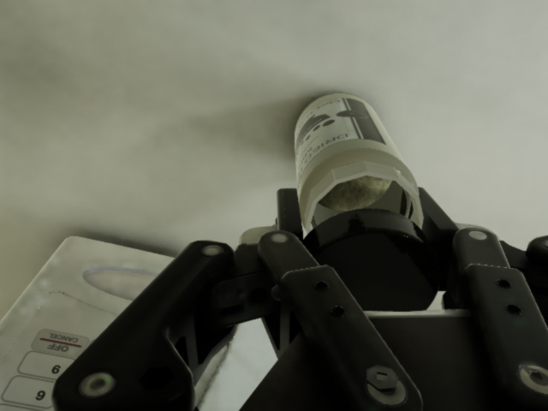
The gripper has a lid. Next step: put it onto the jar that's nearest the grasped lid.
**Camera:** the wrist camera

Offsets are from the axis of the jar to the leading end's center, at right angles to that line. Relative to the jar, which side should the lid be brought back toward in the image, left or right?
Right

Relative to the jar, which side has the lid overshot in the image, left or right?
Left

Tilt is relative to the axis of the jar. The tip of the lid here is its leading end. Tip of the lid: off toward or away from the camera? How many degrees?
Toward, 4°

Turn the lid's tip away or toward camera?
away

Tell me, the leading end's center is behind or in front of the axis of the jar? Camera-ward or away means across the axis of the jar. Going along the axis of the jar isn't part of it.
behind

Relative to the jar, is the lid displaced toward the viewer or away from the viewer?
Away from the viewer
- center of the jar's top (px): (364, 225)
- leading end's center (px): (361, 264)
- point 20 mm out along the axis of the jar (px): (375, 261)
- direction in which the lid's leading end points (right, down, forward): [-0.02, -0.54, 0.84]
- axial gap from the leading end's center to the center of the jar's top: 6.3 mm
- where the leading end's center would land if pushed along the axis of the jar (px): (358, 253)
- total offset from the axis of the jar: 11.3 mm
